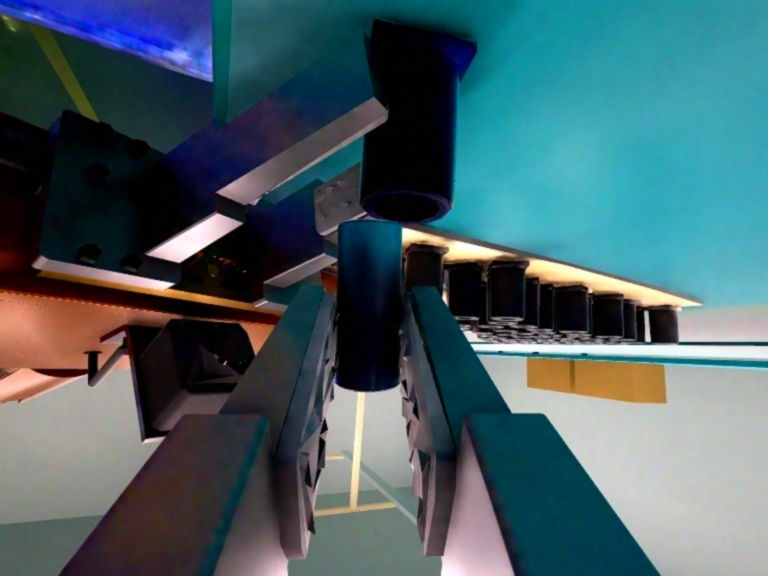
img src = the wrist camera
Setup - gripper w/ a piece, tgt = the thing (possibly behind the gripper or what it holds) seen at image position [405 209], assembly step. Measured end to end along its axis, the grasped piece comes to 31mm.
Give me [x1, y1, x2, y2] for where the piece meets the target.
[250, 150, 540, 440]
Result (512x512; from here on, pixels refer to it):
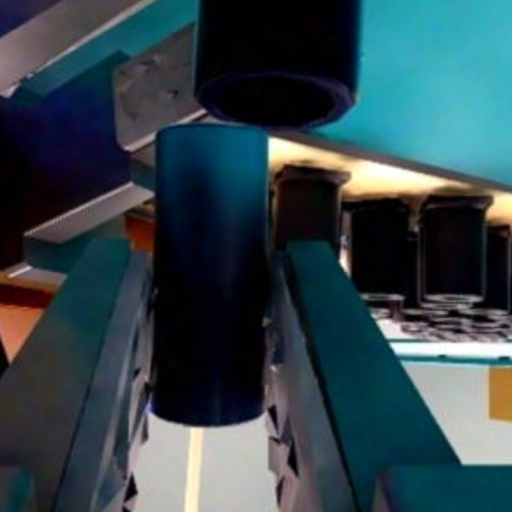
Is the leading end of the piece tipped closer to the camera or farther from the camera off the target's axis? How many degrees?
10° closer
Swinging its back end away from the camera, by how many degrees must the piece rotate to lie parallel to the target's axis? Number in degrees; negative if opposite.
-10
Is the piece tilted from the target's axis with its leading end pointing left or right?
Left
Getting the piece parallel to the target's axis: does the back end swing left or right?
Left
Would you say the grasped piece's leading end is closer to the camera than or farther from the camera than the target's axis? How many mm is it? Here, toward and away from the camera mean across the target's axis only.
1.8 mm closer
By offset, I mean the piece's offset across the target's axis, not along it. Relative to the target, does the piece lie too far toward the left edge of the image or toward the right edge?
It lies too far toward the left edge.
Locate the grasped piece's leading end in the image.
[212, 132]
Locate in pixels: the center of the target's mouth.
[274, 104]
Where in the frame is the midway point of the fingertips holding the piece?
[209, 308]
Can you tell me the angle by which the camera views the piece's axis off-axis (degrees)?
80
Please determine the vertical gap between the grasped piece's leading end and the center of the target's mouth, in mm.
4.5
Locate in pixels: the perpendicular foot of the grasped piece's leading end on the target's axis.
[272, 141]
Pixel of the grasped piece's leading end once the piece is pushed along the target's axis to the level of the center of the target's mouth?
[215, 94]
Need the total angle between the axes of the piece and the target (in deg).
10
